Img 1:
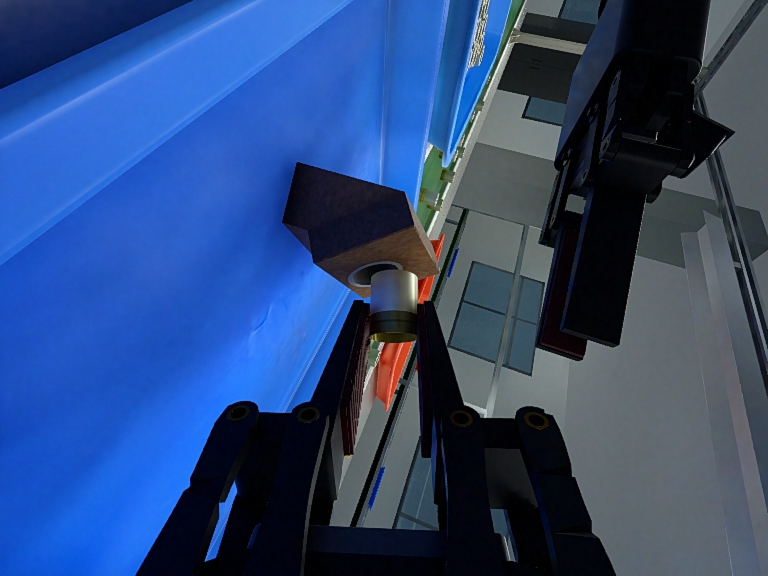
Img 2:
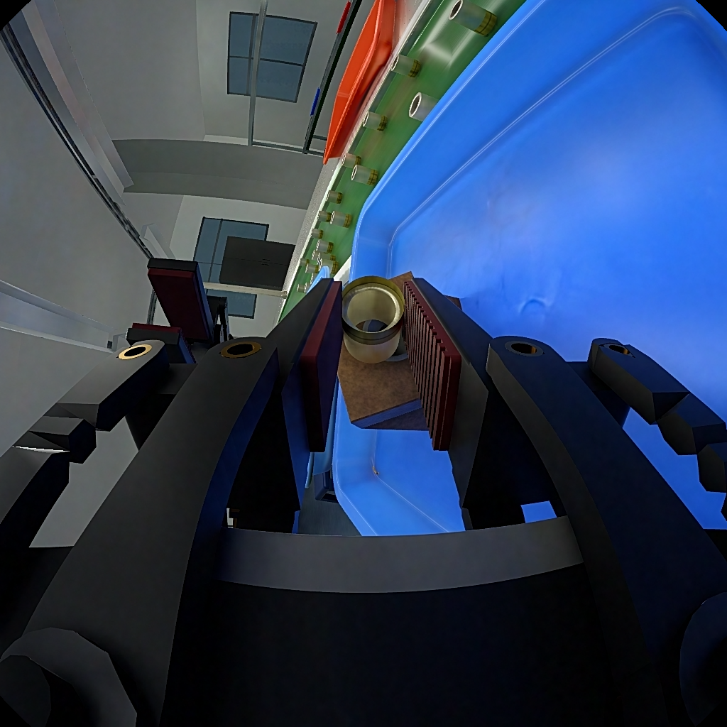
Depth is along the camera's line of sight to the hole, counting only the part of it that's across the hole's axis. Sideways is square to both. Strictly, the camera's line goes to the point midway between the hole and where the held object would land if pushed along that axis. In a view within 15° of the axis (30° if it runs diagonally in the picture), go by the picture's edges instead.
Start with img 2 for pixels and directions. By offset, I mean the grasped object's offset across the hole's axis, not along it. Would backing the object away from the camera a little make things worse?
No

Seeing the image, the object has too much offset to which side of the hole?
The left

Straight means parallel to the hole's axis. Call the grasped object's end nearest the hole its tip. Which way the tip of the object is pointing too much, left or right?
It points too much to the left.

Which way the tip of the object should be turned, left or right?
It should be turned to the right.

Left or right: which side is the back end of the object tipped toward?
Right
